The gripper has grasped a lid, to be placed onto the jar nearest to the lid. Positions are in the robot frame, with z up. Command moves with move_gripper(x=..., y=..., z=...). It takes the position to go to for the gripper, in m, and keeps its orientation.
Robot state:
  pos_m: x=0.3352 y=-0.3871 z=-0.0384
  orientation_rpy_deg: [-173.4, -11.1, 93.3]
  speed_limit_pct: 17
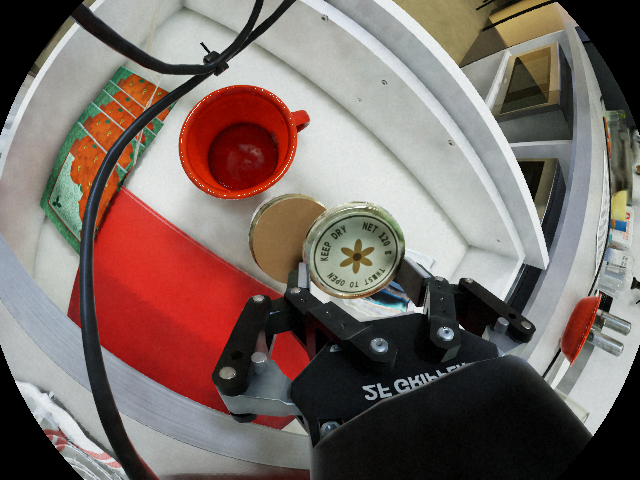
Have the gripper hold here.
move_gripper(x=0.3352, y=-0.3871, z=-0.0384)
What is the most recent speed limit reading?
17%
